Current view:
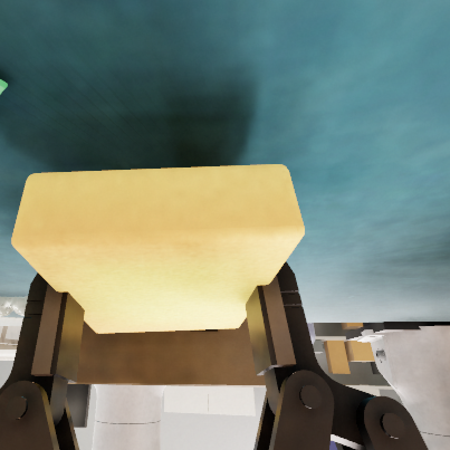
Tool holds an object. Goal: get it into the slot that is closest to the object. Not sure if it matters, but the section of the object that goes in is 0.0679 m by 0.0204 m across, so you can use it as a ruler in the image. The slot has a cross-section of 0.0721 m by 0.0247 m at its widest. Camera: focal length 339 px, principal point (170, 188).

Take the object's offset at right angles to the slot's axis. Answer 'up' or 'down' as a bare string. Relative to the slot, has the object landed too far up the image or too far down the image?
down
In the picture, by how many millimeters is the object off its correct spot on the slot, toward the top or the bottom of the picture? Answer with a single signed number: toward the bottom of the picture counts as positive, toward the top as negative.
+6 mm
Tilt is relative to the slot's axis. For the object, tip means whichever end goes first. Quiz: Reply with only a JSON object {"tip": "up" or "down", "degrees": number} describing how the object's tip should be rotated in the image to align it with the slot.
{"tip": "up", "degrees": 5}
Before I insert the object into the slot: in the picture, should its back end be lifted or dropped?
Dropped
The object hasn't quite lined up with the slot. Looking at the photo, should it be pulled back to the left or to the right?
It should be pulled back to the left.
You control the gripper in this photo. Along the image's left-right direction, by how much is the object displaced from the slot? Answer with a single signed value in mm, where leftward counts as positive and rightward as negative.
-6 mm
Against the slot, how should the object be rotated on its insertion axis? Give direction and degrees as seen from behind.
Clockwise 3°
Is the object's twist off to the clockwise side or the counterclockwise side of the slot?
counterclockwise
